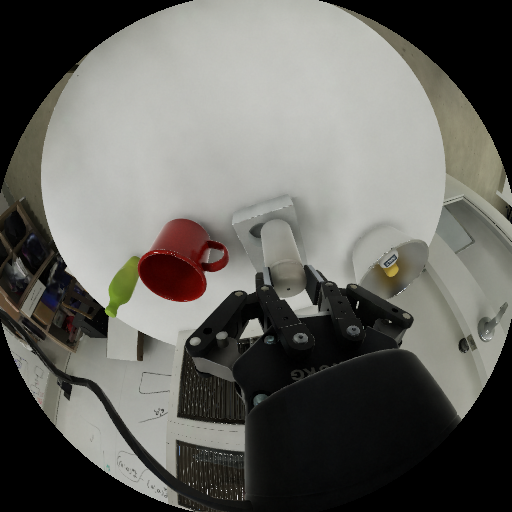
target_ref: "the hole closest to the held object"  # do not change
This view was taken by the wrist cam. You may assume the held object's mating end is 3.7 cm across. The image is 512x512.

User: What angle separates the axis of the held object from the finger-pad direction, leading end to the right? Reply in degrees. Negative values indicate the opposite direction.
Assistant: -1
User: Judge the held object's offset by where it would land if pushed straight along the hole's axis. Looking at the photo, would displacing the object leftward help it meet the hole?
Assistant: Yes
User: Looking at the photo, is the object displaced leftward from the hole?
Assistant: No
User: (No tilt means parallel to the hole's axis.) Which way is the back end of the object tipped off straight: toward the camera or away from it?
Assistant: The back end is tipped away from the camera.
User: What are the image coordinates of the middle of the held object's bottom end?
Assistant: (275, 230)
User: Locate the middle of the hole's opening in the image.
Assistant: (263, 235)
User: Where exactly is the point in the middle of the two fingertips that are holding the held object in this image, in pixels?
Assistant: (285, 276)
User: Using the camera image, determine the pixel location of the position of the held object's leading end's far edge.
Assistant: (277, 241)
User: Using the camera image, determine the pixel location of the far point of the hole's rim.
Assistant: (265, 247)
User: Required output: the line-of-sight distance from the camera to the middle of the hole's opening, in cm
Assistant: 22.9 cm
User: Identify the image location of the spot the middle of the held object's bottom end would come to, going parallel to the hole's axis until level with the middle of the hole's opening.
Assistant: (275, 230)
